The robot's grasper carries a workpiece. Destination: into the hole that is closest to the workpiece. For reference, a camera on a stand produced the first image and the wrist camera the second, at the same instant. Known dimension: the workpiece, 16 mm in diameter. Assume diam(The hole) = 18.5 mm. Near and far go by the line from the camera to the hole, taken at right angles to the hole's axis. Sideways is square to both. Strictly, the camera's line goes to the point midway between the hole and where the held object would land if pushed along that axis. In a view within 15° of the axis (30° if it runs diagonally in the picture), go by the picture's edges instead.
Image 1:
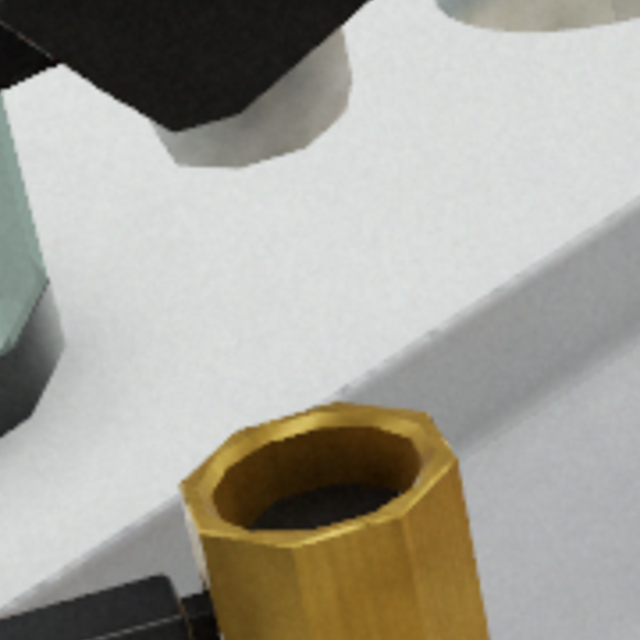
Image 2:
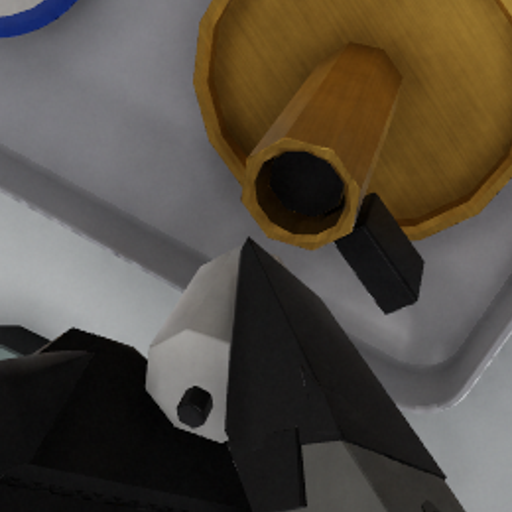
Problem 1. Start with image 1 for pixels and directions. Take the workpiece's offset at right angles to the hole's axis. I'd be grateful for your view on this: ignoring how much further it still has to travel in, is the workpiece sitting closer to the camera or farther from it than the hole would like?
closer
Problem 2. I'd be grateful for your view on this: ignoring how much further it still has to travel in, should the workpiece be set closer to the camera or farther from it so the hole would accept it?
farther
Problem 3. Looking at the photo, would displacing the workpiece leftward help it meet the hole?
Yes
